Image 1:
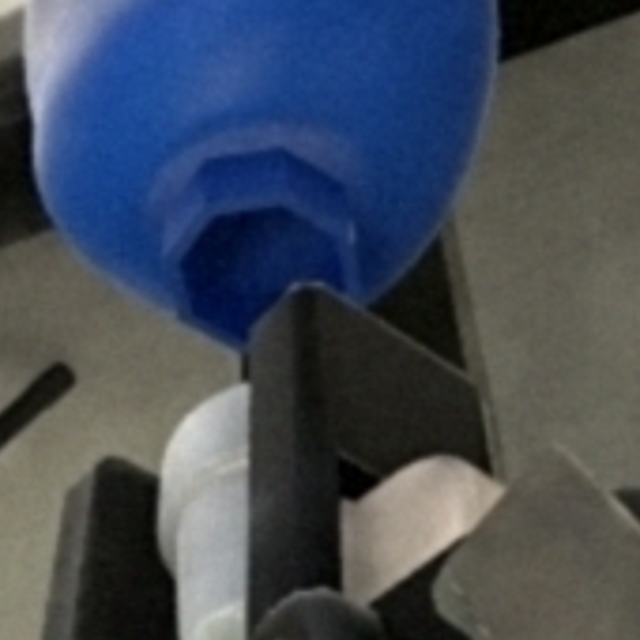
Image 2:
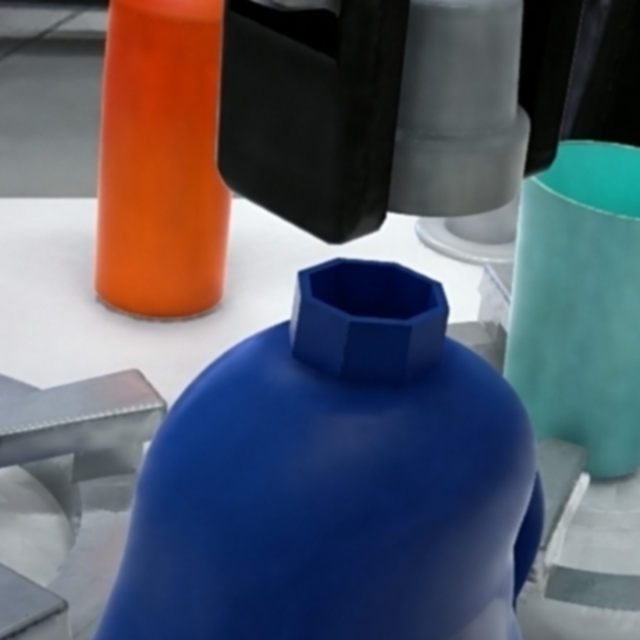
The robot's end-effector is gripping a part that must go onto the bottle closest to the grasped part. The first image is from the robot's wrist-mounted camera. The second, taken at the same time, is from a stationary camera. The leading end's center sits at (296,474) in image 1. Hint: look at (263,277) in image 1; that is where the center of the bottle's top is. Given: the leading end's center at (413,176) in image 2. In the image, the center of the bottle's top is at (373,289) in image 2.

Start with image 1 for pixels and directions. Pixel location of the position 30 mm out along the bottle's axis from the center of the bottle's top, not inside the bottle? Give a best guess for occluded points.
(269,489)

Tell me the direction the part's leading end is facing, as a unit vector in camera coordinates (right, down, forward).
[-0.03, -0.71, 0.71]

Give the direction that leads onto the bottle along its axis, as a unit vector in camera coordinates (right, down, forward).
[-0.06, -0.70, 0.71]

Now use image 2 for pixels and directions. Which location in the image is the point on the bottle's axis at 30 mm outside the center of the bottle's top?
(409,63)

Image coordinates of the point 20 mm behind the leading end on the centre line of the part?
(434,11)

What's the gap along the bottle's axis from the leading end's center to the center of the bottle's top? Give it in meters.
0.0191 m

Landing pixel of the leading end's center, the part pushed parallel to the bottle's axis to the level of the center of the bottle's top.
(390,323)

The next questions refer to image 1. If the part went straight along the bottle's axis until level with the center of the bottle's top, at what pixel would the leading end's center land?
(290,345)

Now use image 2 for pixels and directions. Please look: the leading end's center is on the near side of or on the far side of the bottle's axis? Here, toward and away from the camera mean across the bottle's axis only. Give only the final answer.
near side

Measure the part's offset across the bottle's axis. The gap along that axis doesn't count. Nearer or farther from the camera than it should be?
nearer

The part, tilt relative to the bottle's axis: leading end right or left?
right

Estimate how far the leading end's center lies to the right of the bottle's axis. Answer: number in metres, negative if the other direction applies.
0.0026

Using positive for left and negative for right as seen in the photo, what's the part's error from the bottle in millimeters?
-2.6 mm
